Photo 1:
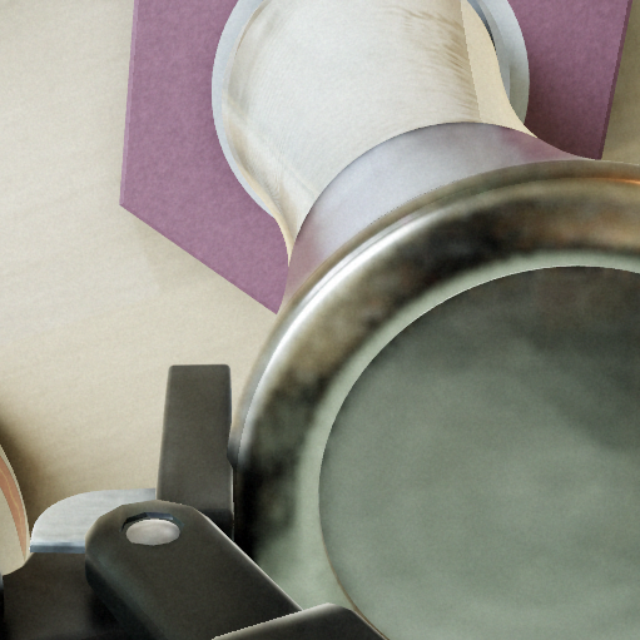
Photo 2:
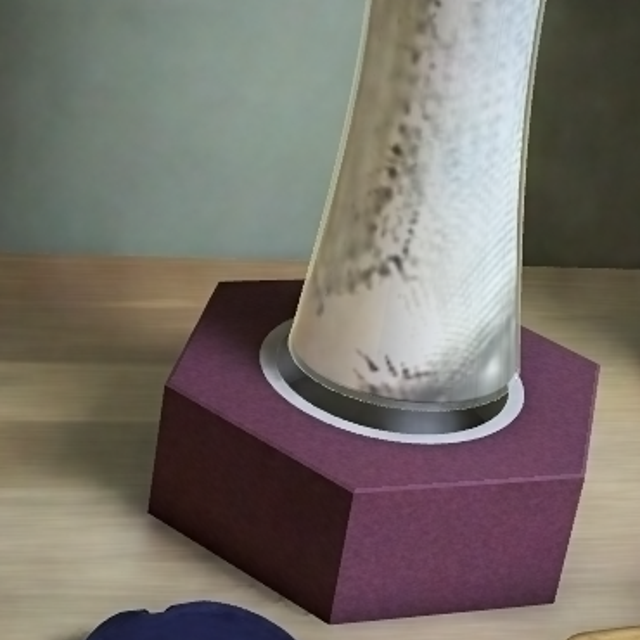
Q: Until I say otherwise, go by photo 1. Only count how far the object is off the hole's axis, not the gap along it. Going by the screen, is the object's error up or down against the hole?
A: The error is down on the screen.

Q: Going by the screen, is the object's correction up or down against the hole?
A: The correction is up on the screen.

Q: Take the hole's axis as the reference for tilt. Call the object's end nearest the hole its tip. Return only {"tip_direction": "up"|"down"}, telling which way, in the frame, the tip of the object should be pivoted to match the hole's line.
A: {"tip_direction": "down"}

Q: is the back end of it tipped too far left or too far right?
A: right

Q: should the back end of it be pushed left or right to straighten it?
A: left

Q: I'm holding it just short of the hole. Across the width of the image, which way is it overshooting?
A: To the left.
